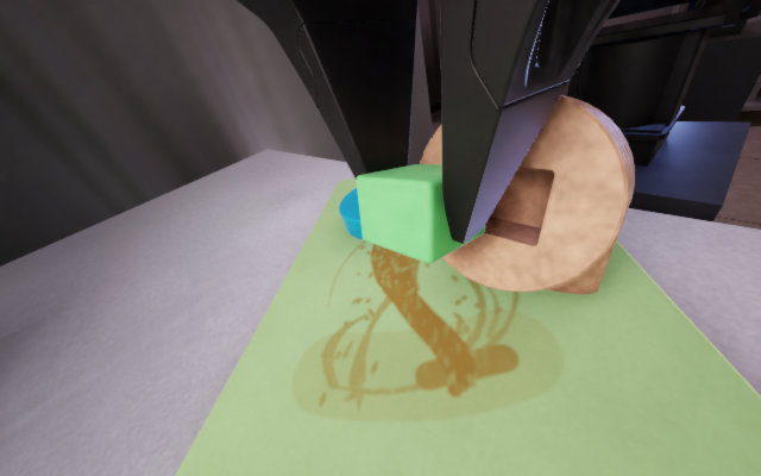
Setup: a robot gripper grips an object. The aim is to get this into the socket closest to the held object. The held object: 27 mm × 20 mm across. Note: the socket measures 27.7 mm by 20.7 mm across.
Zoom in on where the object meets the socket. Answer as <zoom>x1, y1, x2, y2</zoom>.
<zoom>330, 50, 610, 330</zoom>
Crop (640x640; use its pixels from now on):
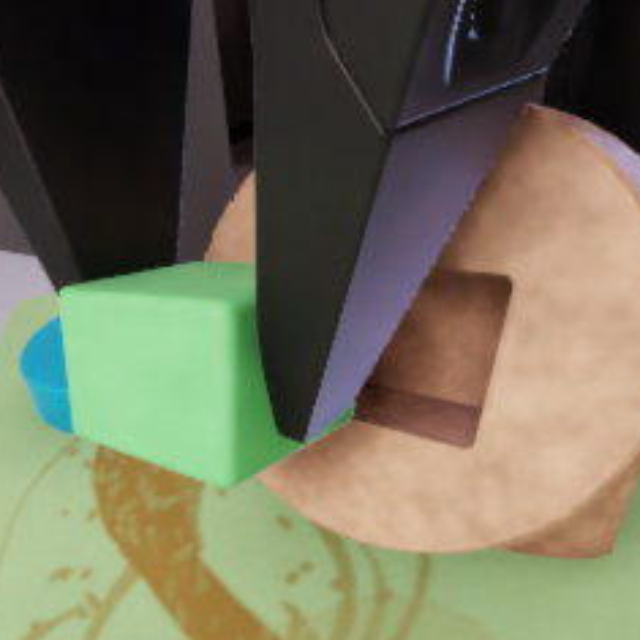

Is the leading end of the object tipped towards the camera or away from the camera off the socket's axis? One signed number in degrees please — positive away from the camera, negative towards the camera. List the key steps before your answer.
Leading end at (271, 335)
20 mm back along its center line: (174, 368)
If it were straight, that would be at (181, 366)
The difference has a component of 7.5 px away from the camera
At about 6.27 px/mm, that's 7.5 / 6.27 = 1.2 mm
Its tail end leans asin(1.2 / 20) = 3° that way, so its leading end points towards the camera
Answer: -3

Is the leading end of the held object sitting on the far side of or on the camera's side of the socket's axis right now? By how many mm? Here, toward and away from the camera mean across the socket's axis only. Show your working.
Leading end at (271, 335), socket at (372, 346)
Gap along the axis ≈ 1.7 mm
Pushed straight in, it lands at (277, 332)
Its miss has a component of 82.2 px away from the camera
Scale that way ≈ 6.9 px/mm
Offset = 82.2 / 6.9 = 11.9 mm
Answer: 11.9 mm to the far side

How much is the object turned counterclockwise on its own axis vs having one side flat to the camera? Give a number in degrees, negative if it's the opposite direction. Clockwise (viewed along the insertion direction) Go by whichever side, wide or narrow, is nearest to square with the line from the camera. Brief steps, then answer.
Across its leading end, its midline runs from (270, 402) to (272, 262)
Square to the camera, that would run from (292, 402) to (249, 267)
So it's rolled about 22° clockwise
Answer: -22

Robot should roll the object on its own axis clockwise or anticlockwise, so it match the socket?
clockwise

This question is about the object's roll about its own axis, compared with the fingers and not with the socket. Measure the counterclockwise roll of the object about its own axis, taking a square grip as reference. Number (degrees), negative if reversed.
6
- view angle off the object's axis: 36°
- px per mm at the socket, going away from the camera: 7.7
